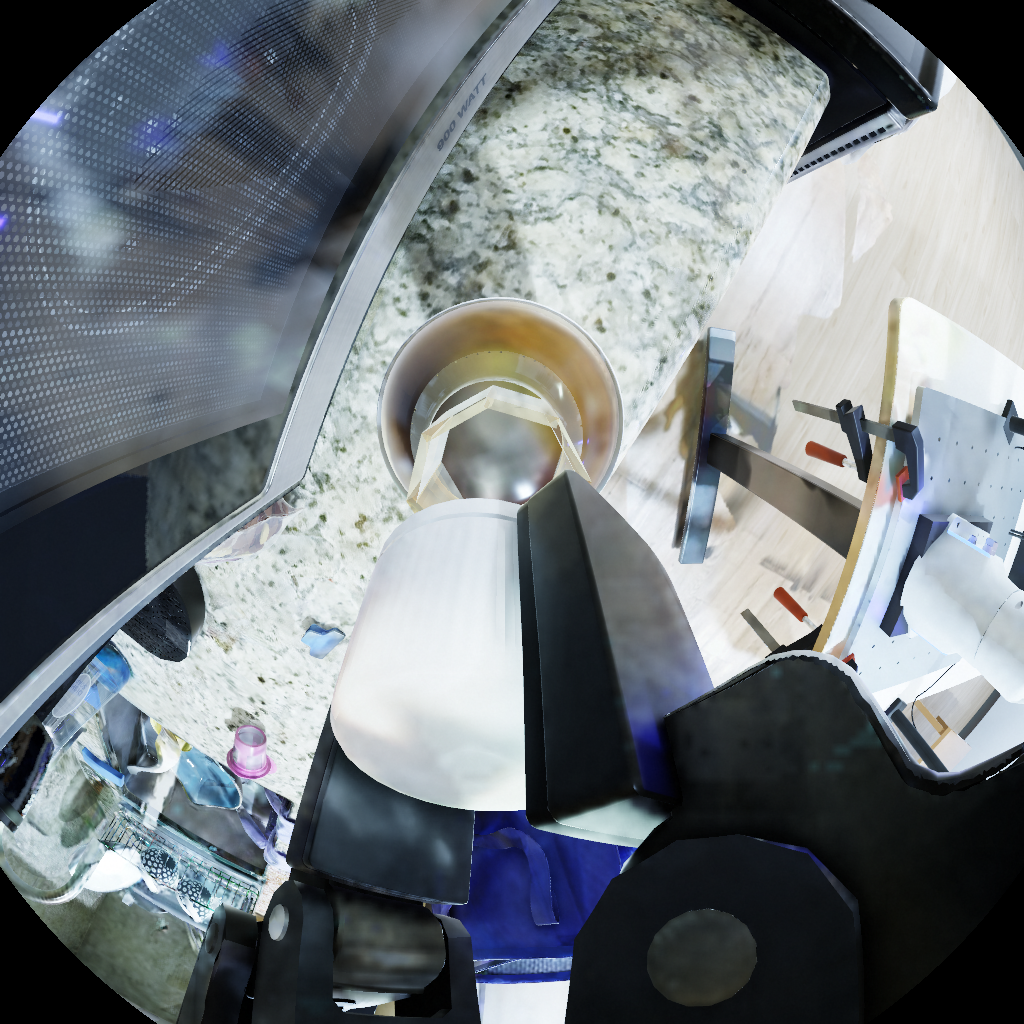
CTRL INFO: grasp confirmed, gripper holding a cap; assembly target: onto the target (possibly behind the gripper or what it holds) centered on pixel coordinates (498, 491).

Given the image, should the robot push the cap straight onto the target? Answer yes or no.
No. Swing the cap's back end 9 degrees toward the viewer, pivoting on its leading end. Shift the cap 13.7 mm toward the viewer. Then guide it straight on.
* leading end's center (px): (483, 596)
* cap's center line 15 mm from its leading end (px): (474, 682)
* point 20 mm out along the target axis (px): (491, 560)
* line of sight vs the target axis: 18 degrees
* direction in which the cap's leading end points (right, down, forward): [0.02, -0.49, 0.87]
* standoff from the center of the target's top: 4.4 mm
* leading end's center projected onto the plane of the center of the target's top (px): (485, 580)
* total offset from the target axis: 13.7 mm
